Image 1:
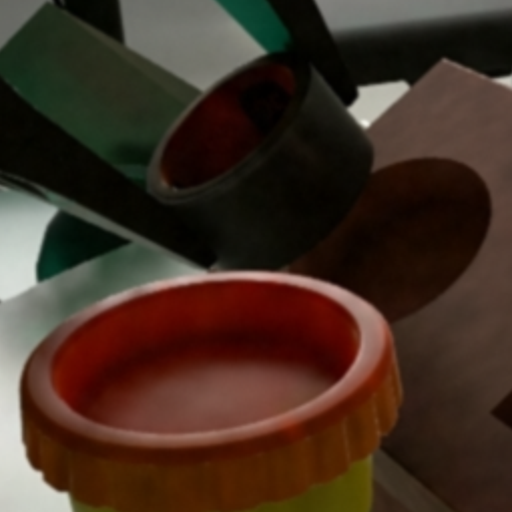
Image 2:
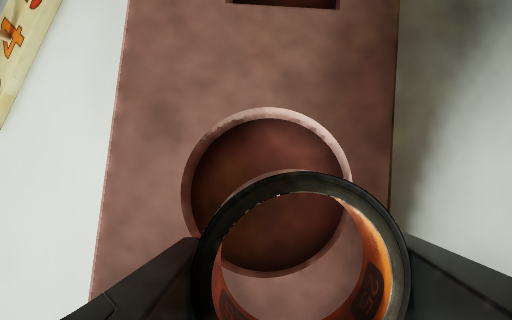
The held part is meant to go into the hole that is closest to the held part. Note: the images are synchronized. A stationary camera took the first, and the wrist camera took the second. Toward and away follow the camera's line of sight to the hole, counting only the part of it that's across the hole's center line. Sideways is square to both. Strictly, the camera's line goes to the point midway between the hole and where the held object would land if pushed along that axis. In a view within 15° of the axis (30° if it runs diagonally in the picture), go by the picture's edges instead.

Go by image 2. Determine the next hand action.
Tilt the held part's back end 4 deg left and 7 deg toward the top of the picture, pivoting on its leading end. Move the held part 7.3 mm left and 18.1 mm toward the top of the picture. Then guide it straight in.
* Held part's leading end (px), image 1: (292, 201)
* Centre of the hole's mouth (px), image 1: (387, 240)
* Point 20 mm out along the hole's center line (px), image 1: (347, 180)
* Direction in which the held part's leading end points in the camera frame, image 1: [0.57, 0.67, 0.47]
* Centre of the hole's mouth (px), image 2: (265, 190)
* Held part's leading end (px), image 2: (291, 255)
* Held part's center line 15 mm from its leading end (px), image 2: (298, 269)
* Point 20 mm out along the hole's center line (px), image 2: (263, 185)
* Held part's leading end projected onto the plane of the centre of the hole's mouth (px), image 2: (290, 252)
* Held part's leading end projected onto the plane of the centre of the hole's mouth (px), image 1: (318, 239)
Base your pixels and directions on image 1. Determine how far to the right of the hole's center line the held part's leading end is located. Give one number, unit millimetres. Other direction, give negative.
-12.9
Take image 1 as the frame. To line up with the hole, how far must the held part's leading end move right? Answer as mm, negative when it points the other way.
12.9
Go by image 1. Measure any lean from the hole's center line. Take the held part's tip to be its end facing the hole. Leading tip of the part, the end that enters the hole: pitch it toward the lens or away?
Away
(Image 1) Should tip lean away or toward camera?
away
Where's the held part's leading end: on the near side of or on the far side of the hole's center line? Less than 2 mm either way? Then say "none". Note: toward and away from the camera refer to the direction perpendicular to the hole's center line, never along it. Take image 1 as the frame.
Far side
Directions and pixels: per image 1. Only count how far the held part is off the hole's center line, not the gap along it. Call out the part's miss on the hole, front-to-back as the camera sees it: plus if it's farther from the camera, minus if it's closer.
+14.7 mm
